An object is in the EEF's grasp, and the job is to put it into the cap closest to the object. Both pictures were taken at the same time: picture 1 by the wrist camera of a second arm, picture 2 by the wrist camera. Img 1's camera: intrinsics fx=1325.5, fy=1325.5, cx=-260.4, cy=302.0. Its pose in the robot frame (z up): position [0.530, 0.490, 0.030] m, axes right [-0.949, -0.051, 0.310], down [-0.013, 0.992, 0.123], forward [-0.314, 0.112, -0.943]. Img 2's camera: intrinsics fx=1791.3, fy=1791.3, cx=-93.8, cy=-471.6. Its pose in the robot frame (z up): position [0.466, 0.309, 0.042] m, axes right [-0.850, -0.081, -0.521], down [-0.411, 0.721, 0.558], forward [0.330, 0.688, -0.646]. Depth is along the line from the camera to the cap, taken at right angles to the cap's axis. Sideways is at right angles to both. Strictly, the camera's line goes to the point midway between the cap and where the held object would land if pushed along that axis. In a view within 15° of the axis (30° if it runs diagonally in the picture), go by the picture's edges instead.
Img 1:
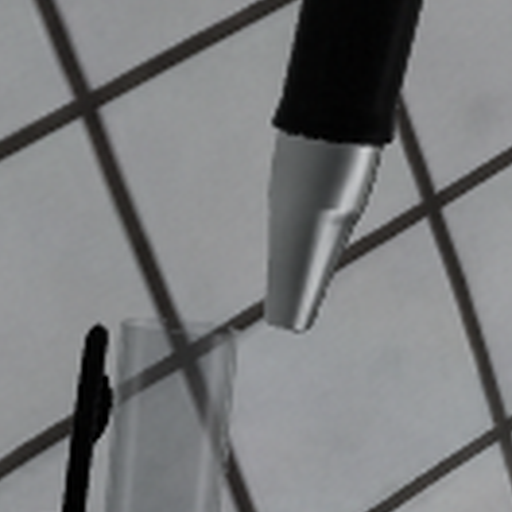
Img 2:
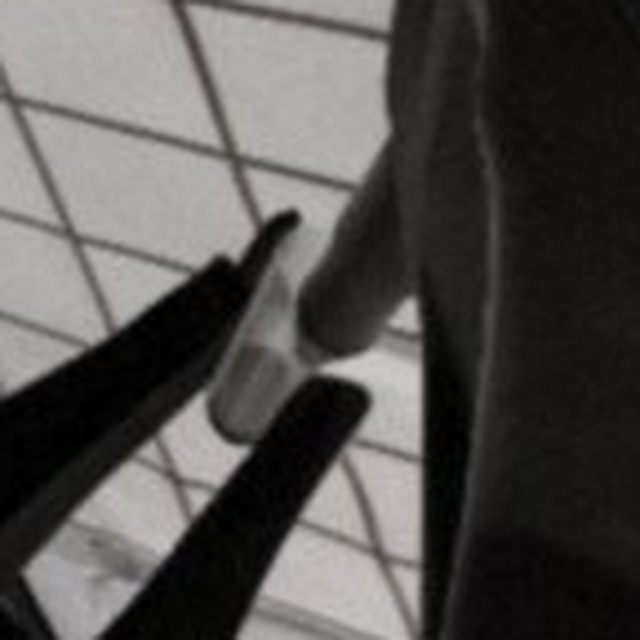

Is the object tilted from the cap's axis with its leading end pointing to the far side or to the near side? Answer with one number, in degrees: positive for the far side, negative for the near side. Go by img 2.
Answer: +9
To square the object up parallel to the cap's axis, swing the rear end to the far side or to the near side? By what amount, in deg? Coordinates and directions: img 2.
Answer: far side, 9°
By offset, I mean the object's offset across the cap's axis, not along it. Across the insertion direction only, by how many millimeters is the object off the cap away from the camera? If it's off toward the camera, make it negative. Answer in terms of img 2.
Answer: -9.5 mm
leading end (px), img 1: (286, 326)
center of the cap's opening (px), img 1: (178, 325)
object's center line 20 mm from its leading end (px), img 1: (344, 72)
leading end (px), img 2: (311, 351)
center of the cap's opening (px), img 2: (319, 267)
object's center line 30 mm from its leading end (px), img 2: (367, 270)
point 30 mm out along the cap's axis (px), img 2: (390, 137)
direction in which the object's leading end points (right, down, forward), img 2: [0.00, 0.62, 0.79]
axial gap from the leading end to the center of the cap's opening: 1.4 mm
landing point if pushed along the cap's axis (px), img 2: (308, 356)
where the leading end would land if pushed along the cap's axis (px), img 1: (285, 343)
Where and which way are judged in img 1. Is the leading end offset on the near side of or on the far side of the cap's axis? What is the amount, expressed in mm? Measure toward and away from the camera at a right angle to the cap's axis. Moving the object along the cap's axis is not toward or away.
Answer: near side, 5.9 mm
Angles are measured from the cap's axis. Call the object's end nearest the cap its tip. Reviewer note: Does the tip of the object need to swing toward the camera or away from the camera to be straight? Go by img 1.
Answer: The tip needs to swing 7° toward the camera.
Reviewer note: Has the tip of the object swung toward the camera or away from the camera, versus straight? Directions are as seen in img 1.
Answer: The tip has swung 7° away from the camera.
